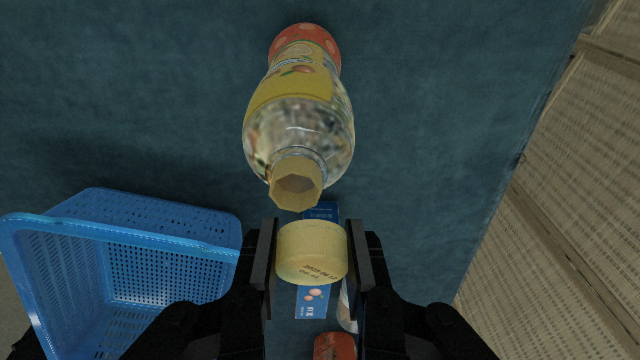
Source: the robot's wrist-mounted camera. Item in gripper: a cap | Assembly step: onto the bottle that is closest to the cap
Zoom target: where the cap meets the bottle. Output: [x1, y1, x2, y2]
[220, 130, 400, 310]
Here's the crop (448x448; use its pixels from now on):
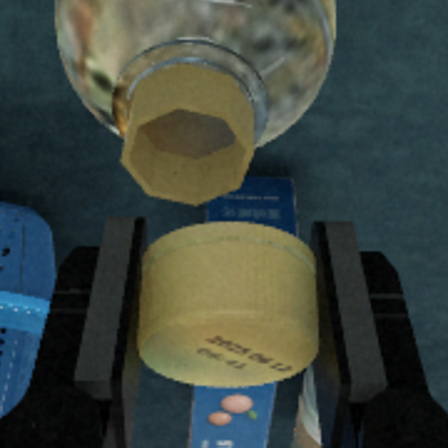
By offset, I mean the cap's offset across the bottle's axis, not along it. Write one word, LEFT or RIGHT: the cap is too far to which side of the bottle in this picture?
RIGHT
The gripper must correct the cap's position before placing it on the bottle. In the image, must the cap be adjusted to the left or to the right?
To the left
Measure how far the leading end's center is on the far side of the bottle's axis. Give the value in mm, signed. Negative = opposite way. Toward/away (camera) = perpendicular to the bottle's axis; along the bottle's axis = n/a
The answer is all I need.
+9
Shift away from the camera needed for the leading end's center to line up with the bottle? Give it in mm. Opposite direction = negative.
-9
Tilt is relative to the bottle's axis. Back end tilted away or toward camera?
away
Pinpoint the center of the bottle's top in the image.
(187, 156)
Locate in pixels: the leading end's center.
(228, 265)
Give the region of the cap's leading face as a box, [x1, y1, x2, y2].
[141, 220, 315, 303]
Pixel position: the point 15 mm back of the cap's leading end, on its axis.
(228, 346)
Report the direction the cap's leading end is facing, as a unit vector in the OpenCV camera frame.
[-0.01, -0.79, 0.62]
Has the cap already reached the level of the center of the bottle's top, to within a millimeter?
no
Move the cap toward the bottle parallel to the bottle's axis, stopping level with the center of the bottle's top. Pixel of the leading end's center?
(229, 193)
